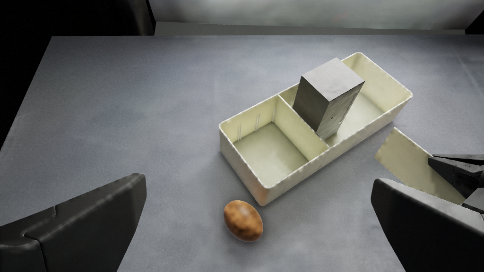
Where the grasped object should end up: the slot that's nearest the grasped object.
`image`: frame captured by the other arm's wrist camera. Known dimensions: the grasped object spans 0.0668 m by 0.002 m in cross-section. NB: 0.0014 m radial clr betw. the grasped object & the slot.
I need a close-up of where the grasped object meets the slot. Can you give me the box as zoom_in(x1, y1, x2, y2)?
zoom_in(294, 50, 484, 240)
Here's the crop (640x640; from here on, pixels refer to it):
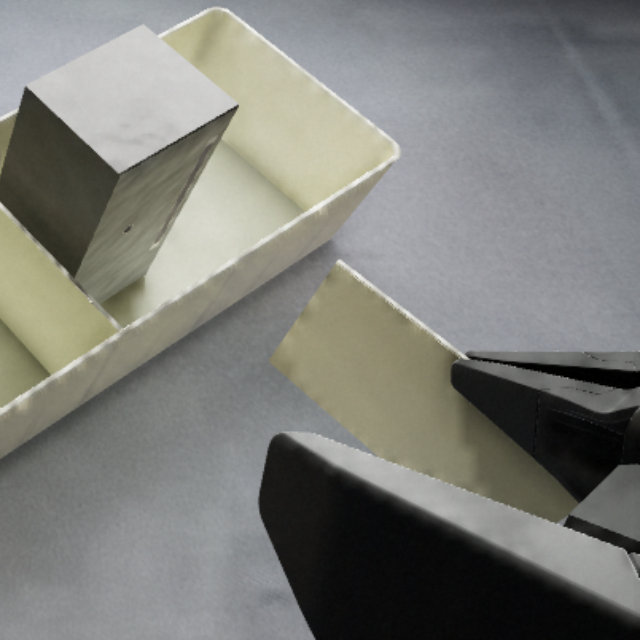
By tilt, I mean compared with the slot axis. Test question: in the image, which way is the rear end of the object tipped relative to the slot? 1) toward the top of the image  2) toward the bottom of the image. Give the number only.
1
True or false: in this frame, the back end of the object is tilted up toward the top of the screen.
True
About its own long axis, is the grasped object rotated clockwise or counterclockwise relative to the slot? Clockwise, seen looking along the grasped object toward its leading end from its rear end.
Clockwise
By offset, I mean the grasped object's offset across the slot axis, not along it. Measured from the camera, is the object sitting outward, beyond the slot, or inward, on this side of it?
Outward
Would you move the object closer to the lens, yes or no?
Yes
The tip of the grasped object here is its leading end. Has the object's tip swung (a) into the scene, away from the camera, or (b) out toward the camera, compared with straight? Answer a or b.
a
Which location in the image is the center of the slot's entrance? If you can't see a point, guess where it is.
x=181, y=196
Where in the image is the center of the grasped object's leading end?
x=301, y=313
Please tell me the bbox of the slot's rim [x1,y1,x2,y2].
[152, 141, 214, 245]
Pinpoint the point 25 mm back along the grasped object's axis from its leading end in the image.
x=352, y=354
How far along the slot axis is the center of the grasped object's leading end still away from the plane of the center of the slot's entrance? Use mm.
68 mm
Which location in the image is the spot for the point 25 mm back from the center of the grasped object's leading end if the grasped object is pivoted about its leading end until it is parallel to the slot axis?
x=349, y=357
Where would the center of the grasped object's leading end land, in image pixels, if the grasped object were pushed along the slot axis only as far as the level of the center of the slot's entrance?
x=182, y=202
